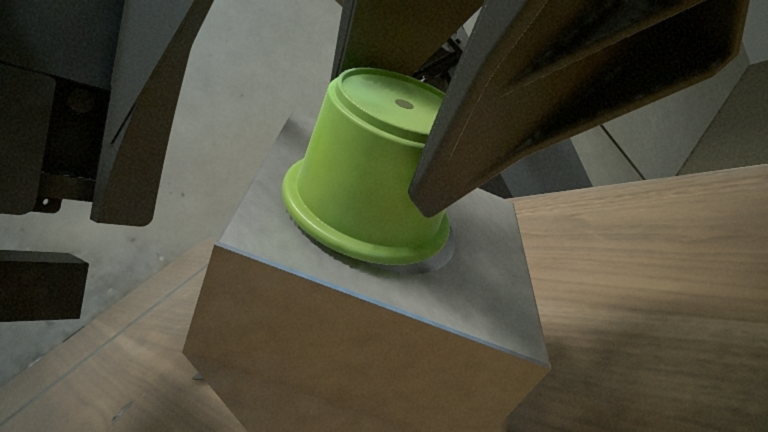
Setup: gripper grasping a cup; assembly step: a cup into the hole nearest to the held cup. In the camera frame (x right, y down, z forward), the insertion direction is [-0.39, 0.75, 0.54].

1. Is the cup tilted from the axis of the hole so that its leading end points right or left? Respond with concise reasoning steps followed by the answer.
Leading end at [366, 207]
30 mm back along its center line: [399, 117]
If it were straight, that would be at [408, 121]
The difference has a component of 10.1 px left
At about 3.79 px/mm, that's 10.1 / 3.79 = 2.7 mm
Its tail end leans asin(2.7 / 30) = 5° that way, so its leading end points right
So: Right
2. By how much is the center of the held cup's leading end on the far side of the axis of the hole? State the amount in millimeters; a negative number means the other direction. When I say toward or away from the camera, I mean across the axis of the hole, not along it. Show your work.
Leading end at [366, 207], hole at [377, 211]
Gap along the axis ≈ 2.3 mm
Pushed straight in, it lands at [363, 213]
Its miss has a component of 7.8 px closer to the camera
Scale that way ≈ 1.8 px/mm
Offset = 7.8 / 1.8 = 4.3 mm
So: -4.3
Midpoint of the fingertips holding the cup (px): [374, 161]
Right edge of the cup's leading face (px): [446, 239]
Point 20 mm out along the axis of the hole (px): [404, 157]
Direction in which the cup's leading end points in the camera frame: [-0.31, 0.78, 0.54]
